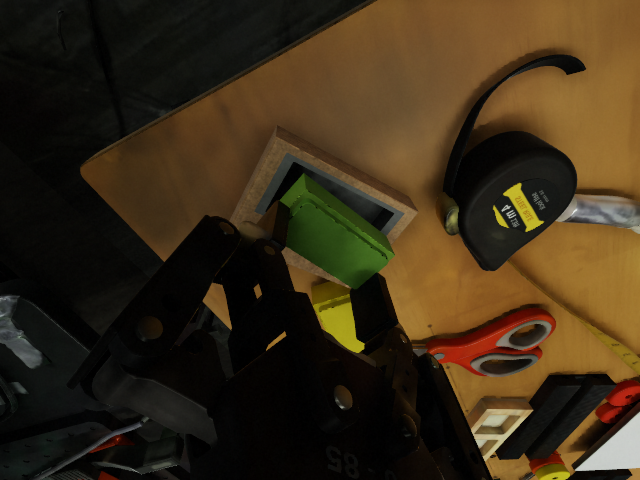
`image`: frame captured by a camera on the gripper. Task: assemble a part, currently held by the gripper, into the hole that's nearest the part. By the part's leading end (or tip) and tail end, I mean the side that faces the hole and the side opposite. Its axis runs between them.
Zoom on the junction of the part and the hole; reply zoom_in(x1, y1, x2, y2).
zoom_in(190, 110, 470, 390)
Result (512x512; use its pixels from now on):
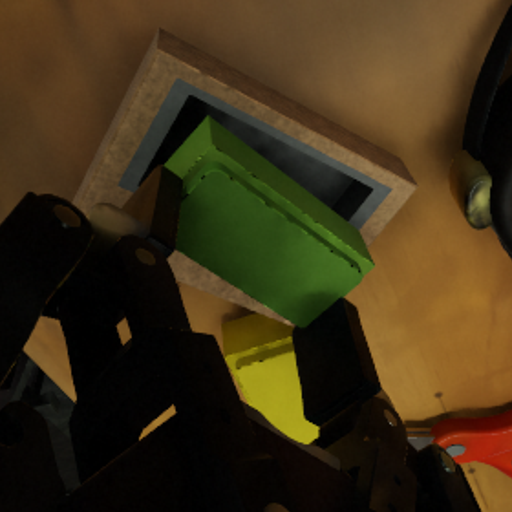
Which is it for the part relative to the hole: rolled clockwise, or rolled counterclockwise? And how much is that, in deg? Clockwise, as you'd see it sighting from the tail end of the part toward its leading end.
clockwise, 10.8°
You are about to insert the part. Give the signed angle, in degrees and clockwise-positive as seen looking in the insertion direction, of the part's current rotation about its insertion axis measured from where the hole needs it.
+10.8°
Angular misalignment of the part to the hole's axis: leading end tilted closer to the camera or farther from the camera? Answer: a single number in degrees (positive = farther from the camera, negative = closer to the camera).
0.7
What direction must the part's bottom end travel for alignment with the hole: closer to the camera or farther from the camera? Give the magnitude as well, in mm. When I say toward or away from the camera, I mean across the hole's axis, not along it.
closer, 6.7 mm
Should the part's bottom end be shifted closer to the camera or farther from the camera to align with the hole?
closer
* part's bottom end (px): [254, 211]
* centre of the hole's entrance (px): [257, 187]
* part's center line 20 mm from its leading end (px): [261, 248]
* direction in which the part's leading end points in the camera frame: [-0.08, -0.55, 0.83]
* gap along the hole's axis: 2.8 mm
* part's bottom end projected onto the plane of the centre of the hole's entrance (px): [253, 207]
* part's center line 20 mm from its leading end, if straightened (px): [261, 248]
